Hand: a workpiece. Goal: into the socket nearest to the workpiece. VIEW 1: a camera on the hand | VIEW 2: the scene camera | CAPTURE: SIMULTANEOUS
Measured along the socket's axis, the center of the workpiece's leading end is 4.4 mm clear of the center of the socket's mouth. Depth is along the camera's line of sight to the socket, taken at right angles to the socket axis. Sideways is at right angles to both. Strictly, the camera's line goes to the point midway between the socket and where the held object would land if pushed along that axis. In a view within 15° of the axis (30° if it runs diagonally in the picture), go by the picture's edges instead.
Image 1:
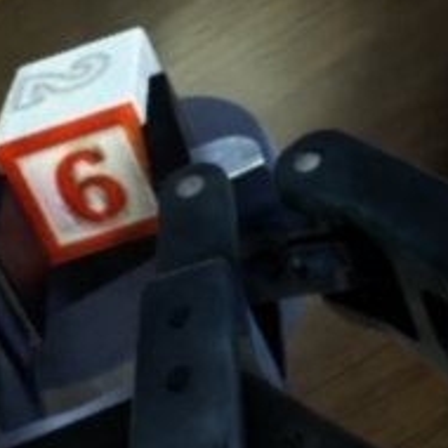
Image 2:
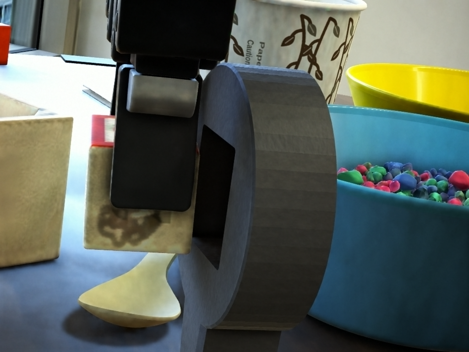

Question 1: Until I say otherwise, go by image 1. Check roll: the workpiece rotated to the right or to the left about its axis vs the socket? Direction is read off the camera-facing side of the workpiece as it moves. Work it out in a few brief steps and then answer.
Across its leading end, its midline runs from (60, 216) to (190, 176)
Matched to the socket, that would run from (59, 222) to (190, 171)
So it's rolled about 7° to the left
Answer: Left
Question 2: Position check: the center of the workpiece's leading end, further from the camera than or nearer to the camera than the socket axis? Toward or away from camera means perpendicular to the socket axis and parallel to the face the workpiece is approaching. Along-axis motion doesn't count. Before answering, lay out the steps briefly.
Image 1: leading end at (125, 196), socket at (115, 219)
Image 2: leading end at (191, 185), socket at (210, 194)
Let g be the gap along the axis, d the offset away from image 1's camera, and s the offset to the right in image 1
s ≈ 4.5 mm
In image 1 it looks 2.2 mm out along the axis: 0.83 g + 0.55 d - 0.01 s = 2.2
In image 2 it looks -2.2 mm across the axis (down is positive): 1.0 d + 0.09 s = -2.2
Solving: g = 4.4 mm, d = -2.6 mm
Answer: Nearer
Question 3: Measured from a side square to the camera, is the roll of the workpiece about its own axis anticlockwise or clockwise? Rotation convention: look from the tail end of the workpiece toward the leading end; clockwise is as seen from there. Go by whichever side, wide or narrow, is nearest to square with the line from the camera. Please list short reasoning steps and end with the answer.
Across its leading end, its midline runs from (60, 216) to (190, 176)
Square to the camera, that would run from (60, 231) to (187, 163)
So it's rolled about 20° clockwise
Answer: Clockwise
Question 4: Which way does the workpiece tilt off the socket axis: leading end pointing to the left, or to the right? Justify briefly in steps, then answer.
Leading end at (125, 196)
20 mm back along its center line: (88, 119)
If it were straight, that would be at (74, 129)
The difference has a component of 17.3 px to the right
At about 5.06 px/mm, that's 17.3 / 5.06 = 3.4 mm
Its tail end leans asin(3.4 / 20) = 10° that way, so its leading end points to the left
Answer: Left
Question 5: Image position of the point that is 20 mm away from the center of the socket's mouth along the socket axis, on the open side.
(64, 153)
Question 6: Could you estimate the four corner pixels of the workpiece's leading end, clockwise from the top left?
(70, 172), (191, 134), (190, 225), (49, 268)
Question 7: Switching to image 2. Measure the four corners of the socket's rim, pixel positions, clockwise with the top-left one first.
(203, 121), (235, 149), (218, 273), (188, 235)
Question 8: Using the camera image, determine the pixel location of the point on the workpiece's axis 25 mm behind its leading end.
(102, 181)
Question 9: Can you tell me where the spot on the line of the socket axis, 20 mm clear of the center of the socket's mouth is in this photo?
(141, 190)
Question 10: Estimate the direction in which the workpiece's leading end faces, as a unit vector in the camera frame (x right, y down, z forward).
[0.99, 0.06, 0.13]
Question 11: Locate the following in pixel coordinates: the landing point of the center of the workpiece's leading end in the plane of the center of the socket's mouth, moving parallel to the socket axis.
(206, 186)
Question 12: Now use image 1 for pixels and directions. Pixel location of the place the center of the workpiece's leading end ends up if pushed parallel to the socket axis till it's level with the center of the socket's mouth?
(135, 210)
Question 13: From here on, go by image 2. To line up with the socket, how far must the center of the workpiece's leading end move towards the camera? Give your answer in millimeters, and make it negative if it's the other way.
4.7
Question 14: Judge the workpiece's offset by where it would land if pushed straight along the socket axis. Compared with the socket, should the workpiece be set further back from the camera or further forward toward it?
Further forward
